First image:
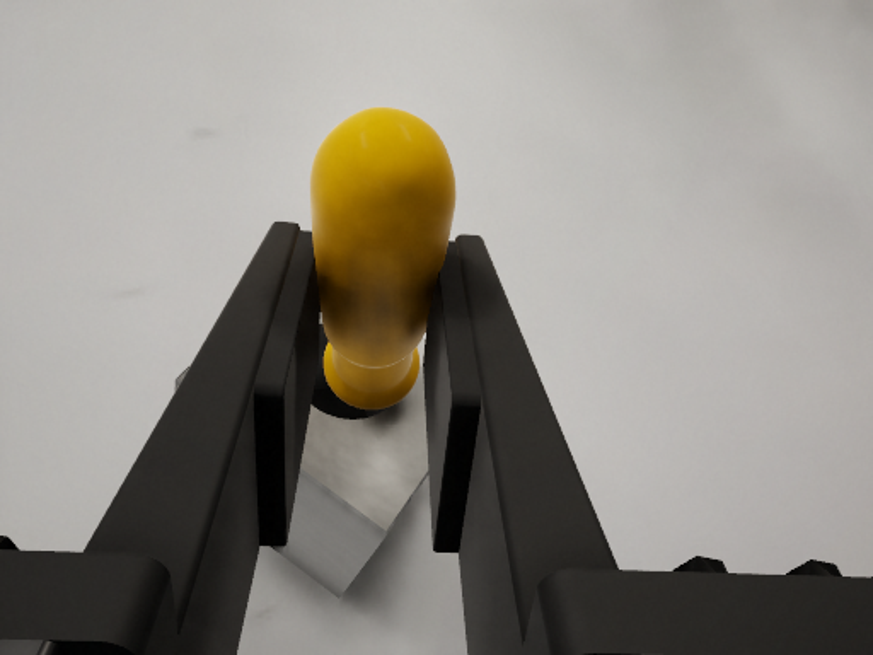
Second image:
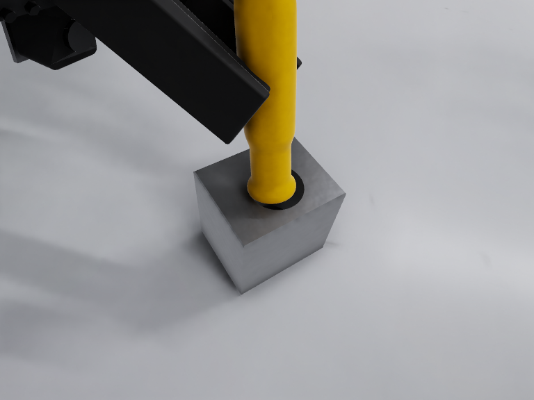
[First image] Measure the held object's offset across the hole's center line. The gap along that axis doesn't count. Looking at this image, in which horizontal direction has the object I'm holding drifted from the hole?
To the right.

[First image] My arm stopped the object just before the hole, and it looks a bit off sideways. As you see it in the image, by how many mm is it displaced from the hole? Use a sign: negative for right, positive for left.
-4.2 mm

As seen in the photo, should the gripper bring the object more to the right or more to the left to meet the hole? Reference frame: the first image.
It should bring it more to the left.

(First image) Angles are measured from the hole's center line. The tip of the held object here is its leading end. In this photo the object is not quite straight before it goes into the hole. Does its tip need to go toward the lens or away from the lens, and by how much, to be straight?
Toward the lens, 15°

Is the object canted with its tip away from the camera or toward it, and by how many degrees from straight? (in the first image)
Tip away from the camera, 15°

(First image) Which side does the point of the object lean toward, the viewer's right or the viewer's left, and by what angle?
The viewer's right, 7°
